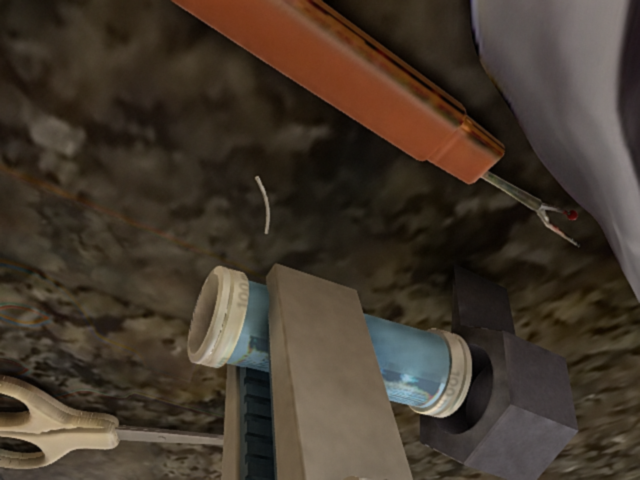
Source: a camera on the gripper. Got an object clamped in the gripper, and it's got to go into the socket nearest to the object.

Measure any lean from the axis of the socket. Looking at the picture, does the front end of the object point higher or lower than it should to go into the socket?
higher
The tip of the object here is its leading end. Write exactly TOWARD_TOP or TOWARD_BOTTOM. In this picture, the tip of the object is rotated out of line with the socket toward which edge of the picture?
TOWARD_TOP
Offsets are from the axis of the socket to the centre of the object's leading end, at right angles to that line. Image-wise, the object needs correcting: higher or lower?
Lower
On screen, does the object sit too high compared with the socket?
Yes
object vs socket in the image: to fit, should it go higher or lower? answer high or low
low
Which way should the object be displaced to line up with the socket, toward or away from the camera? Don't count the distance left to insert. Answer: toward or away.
toward
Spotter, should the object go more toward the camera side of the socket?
Yes
